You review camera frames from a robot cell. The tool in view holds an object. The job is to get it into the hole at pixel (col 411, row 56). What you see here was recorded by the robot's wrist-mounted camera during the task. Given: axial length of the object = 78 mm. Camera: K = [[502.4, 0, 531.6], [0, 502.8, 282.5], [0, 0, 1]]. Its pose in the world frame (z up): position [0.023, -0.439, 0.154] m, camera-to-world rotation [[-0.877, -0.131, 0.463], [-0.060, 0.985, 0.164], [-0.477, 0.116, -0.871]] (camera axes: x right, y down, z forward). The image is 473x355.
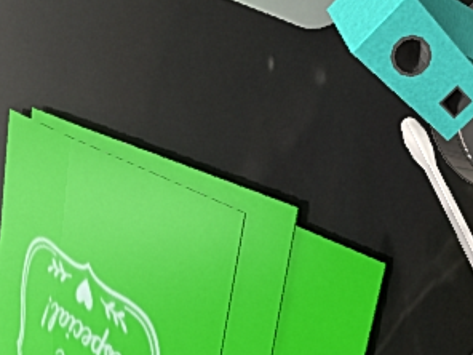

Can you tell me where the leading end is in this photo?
(407, 121)

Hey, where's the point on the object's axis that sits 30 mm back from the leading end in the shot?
(455, 217)

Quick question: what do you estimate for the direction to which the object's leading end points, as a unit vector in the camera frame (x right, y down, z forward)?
[-0.42, -0.76, 0.50]

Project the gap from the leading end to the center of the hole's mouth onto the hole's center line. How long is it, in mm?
26.4 mm

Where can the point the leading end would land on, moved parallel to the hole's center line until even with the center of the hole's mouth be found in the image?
(371, 62)

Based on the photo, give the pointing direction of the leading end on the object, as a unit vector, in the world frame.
[0.70, -0.64, -0.32]

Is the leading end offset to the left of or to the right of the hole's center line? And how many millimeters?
Left, 9.0 mm

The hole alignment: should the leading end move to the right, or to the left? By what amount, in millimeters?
Right, 9.0 mm

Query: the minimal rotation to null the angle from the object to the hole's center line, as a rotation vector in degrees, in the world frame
[1, -1, 4]

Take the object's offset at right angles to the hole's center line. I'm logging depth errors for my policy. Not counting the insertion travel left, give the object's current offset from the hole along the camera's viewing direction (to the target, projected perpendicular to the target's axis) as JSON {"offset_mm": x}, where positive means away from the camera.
{"offset_mm": -4.3}

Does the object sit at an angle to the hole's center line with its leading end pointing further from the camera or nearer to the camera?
Nearer

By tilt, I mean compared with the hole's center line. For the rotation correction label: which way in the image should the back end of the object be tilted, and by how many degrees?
Right, 3°

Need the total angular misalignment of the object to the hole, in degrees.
4°
